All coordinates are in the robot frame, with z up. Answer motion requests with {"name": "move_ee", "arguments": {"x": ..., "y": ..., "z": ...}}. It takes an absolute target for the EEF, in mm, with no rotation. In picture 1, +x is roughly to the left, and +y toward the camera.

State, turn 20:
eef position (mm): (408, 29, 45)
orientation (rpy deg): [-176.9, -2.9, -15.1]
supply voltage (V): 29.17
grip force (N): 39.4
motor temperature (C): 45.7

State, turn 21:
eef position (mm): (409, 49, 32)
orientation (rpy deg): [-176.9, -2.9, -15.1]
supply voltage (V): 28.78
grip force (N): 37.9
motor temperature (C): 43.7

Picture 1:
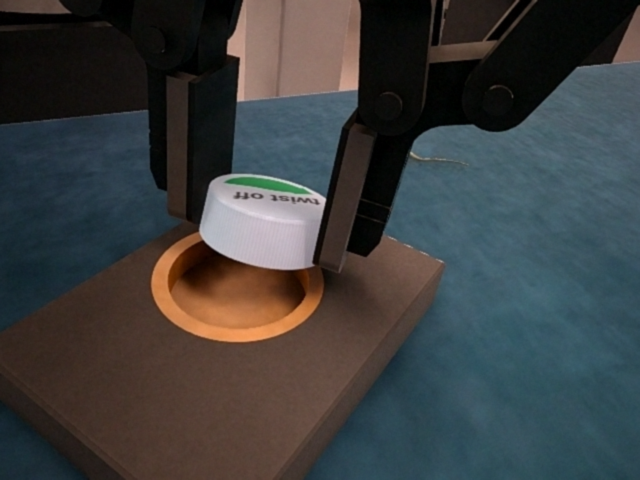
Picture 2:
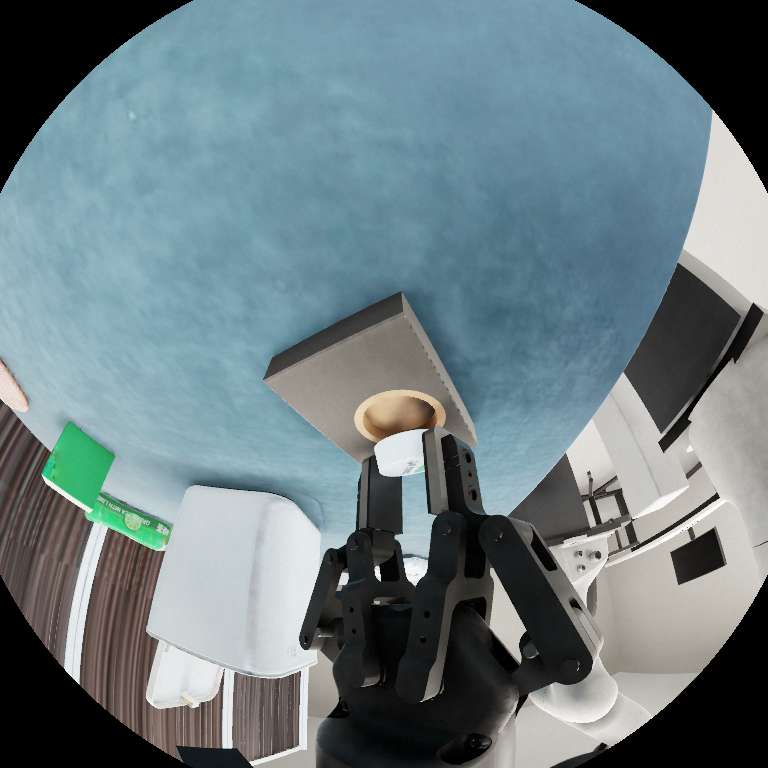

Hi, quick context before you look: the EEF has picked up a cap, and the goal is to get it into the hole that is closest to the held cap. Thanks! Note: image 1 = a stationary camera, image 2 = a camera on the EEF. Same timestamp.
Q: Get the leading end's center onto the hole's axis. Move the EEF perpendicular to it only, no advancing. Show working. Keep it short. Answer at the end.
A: Now at (409, 49, 32)
Move by (5, 7, 0)
x: 409 + 5 = 414
y: 49 + 7 = 56
z: 32 + 0 = 32
Answer: {"name": "move_ee", "arguments": {"x": 414, "y": 56, "z": 32}}
